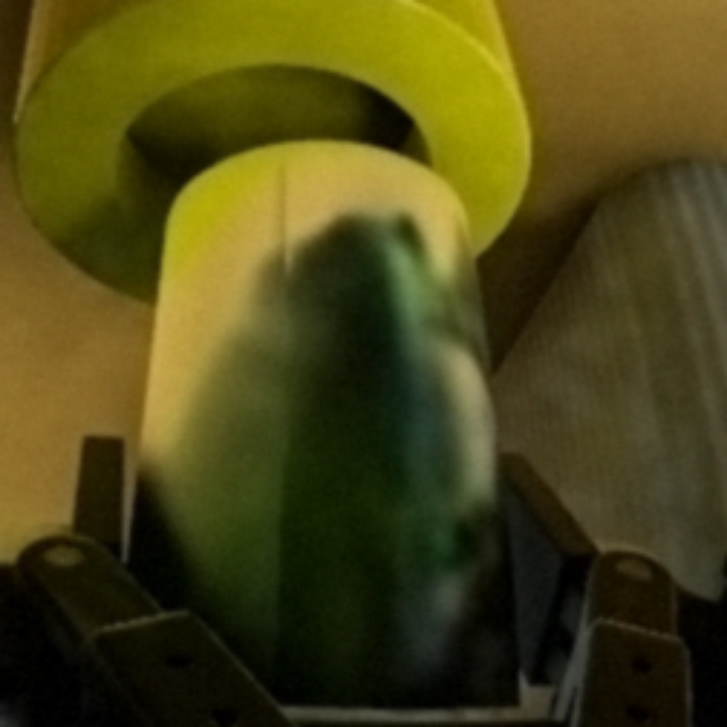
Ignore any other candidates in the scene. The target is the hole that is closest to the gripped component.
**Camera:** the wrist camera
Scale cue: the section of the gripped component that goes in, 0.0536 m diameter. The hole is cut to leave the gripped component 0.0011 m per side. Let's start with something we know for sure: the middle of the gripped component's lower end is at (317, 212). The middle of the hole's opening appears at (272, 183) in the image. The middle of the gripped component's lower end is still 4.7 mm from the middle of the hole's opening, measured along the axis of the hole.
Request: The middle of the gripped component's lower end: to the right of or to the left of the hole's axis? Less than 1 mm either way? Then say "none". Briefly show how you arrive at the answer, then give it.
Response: Leading end at (317, 212), hole at (272, 183)
Gap along the axis ≈ 4.7 mm
Pushed straight in, it lands at (315, 191)
Its miss has a component of 41.8 px to the right
Scale that way ≈ 5.72 px/mm
Offset = 41.8 / 5.72 = 7.3 mm
Answer: Right

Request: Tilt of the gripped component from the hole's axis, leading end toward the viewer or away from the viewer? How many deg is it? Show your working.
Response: If it were straight, the gripped component would be seen about 50° from end-on
It's seen about 60° from end-on
Its back end leans 60 - 50 = 10° away from the viewer, so its leading end points toward the viewer
Answer: Toward, 10°

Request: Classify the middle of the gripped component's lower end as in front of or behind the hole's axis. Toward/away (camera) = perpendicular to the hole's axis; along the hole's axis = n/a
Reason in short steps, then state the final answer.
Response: Leading end at (317, 212), hole at (272, 183)
Gap along the axis ≈ 4.7 mm
Pushed straight in, it lands at (315, 191)
Its miss has a component of 10.3 px away from the viewer
Scale that way ≈ 3.75 px/mm
Offset = 10.3 / 3.75 = 2.7 mm
Answer: Behind

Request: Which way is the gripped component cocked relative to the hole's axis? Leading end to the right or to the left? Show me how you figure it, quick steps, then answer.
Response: Leading end at (317, 212)
50 mm back along its center line: (319, 495)
If it were straight, that would be at (332, 476)
The difference has a component of 11.7 px to the left
At about 6.55 px/mm, that's 11.7 / 6.55 = 1.8 mm
Its back end leans asin(1.8 / 50) = 2° that way, so its leading end points to the right
Answer: Right
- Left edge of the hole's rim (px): (114, 193)
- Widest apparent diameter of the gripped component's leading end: 279 px
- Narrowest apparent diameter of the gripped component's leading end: 139 px
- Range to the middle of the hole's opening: 17.9 cm
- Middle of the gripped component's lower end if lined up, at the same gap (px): (273, 203)
